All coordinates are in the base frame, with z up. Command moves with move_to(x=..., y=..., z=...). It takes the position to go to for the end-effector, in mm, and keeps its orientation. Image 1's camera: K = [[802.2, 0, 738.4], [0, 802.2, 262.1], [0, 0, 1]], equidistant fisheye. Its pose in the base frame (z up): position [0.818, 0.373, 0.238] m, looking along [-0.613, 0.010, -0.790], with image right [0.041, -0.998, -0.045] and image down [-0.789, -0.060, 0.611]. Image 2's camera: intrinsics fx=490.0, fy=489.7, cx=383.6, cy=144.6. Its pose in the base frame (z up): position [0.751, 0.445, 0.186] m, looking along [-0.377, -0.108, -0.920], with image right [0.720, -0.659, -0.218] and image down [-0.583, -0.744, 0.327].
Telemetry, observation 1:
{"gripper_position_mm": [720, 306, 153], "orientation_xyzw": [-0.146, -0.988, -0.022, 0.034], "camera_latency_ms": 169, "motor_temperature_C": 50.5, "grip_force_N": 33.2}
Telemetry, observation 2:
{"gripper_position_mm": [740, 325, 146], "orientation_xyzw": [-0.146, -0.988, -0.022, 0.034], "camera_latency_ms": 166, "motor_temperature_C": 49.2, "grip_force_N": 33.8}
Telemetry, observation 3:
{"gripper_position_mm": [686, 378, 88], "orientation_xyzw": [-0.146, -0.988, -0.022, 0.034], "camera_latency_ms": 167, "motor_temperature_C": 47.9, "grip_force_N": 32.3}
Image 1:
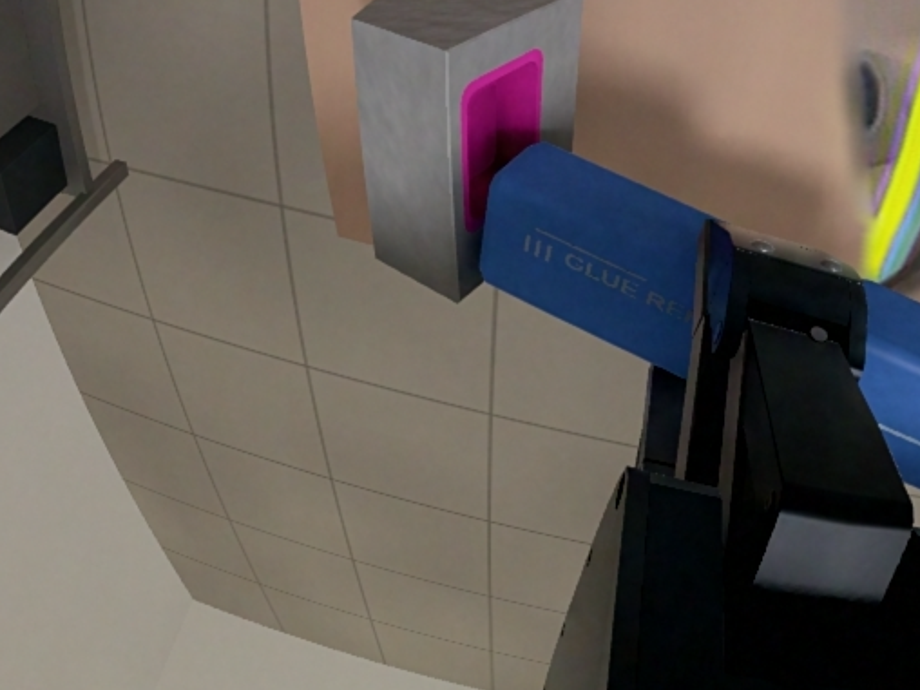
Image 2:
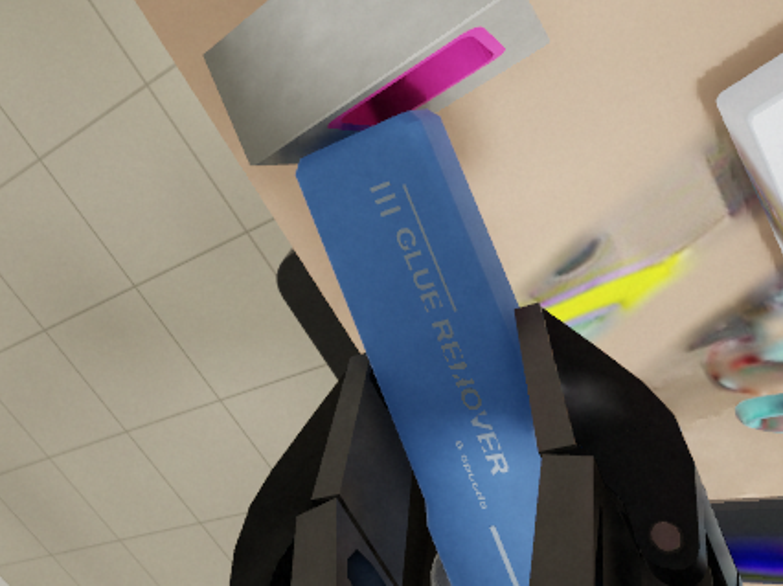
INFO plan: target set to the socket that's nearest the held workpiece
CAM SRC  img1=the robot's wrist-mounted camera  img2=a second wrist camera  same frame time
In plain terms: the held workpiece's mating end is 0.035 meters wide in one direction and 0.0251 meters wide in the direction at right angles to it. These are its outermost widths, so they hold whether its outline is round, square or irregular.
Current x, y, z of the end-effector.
[686, 378, 88]

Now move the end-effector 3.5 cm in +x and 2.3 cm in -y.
move_to(x=721, y=355, z=88)

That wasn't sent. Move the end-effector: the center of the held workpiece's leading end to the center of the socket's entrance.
move_to(x=703, y=378, z=83)

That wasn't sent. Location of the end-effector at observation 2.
[740, 325, 146]
